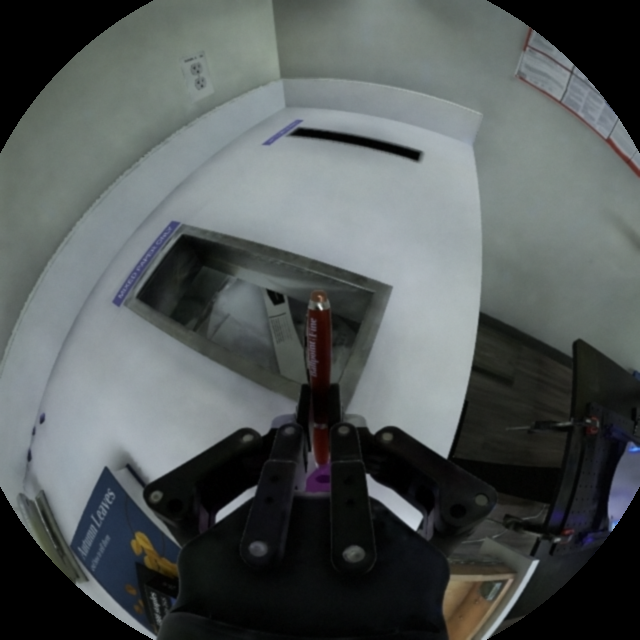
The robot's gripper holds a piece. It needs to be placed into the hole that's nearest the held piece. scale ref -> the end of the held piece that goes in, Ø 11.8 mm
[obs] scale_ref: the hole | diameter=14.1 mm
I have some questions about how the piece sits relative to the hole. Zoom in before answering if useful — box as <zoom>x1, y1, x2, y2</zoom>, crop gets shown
<zoom>280, 400, 380, 500</zoom>
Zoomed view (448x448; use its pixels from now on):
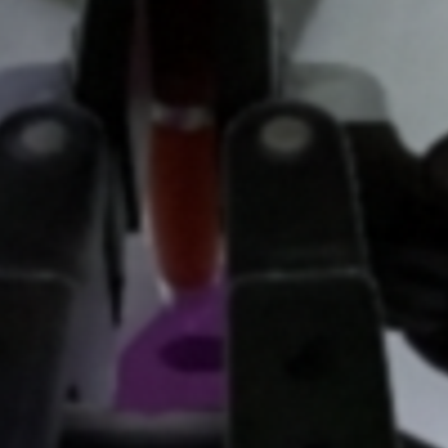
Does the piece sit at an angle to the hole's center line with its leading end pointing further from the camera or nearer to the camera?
Further
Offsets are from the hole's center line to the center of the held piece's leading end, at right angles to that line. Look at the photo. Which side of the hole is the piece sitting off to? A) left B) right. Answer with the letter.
A
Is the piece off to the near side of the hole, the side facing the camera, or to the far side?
far
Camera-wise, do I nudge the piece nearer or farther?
nearer
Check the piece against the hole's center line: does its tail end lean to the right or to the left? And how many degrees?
0°
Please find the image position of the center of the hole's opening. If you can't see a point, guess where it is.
[200, 353]
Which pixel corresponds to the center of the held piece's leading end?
[189, 322]
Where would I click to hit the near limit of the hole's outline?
[200, 373]
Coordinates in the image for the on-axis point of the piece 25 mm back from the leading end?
[189, 230]
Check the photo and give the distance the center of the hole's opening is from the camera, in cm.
19.4 cm
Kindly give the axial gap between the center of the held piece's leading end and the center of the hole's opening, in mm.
2.9 mm
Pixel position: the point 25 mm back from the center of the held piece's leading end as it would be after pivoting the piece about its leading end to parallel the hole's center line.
[191, 190]
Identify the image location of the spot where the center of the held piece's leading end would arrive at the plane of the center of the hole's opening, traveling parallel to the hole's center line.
[189, 337]
